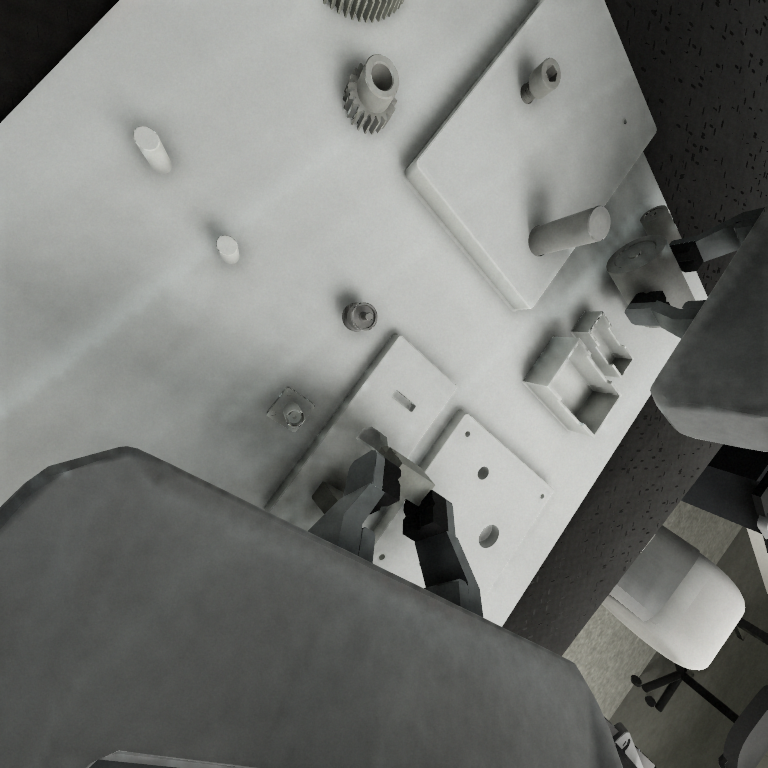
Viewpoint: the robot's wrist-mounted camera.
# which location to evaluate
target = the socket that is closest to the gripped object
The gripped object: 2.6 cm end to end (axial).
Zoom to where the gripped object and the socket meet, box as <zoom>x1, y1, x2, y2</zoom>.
<zoom>330, 400, 430, 500</zoom>
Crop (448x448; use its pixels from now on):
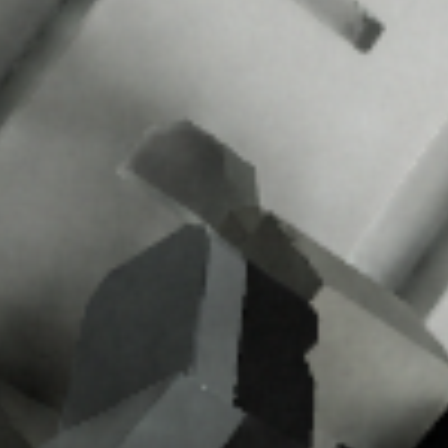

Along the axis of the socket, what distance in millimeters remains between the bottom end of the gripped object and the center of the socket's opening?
15.5 mm

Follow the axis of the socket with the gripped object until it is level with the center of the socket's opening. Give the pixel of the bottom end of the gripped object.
(224, 210)

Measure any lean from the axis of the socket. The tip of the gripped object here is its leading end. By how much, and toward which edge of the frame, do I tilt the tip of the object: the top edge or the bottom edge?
4° toward the bottom edge

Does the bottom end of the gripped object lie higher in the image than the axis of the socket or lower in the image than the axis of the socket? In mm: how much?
4.7 mm lower

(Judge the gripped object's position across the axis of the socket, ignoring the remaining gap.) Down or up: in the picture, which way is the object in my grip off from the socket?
down

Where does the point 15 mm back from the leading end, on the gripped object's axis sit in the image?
(320, 324)

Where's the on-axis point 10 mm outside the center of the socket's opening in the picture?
(228, 206)

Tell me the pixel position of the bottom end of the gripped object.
(273, 258)

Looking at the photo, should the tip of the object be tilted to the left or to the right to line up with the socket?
To the left.

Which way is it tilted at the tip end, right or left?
right

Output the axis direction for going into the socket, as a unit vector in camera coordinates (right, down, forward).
[-0.38, -0.17, 0.91]

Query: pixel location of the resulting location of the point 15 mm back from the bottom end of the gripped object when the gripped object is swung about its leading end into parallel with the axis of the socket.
(330, 313)

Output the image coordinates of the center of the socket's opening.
(198, 177)

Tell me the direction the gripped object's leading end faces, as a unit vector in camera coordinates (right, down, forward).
[-0.31, -0.25, 0.92]
